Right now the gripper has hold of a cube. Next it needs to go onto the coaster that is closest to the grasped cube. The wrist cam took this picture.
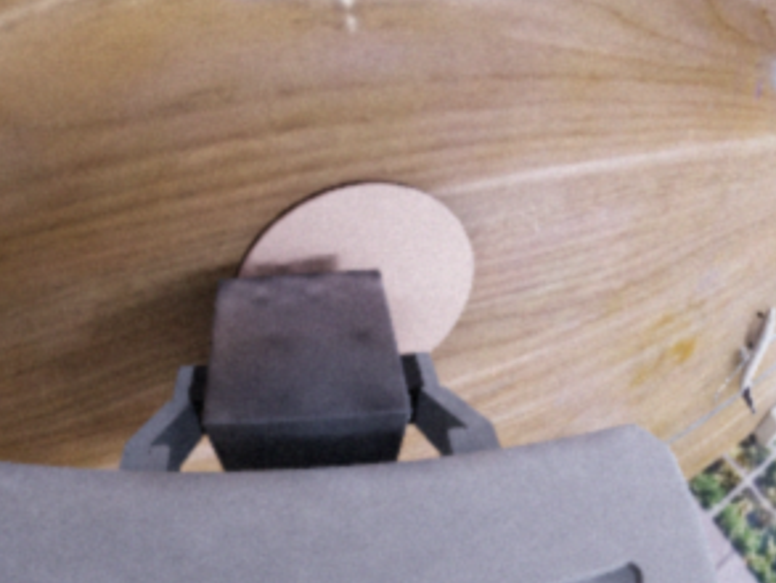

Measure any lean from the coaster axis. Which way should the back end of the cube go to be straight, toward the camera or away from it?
Toward the camera, by 5°.
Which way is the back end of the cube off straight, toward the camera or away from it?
Away from the camera, by 5°.
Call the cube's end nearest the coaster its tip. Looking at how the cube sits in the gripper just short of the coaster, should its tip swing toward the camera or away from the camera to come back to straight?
Its tip should swing 5° away from the camera.
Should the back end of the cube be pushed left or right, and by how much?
Right, 12°
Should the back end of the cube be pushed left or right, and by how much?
Right, 12°
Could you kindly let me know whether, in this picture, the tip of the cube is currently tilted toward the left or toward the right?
The tip is tilted toward the right.
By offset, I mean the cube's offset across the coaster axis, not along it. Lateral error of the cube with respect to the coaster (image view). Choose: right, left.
Left
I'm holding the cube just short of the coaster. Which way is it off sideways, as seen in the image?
Left.
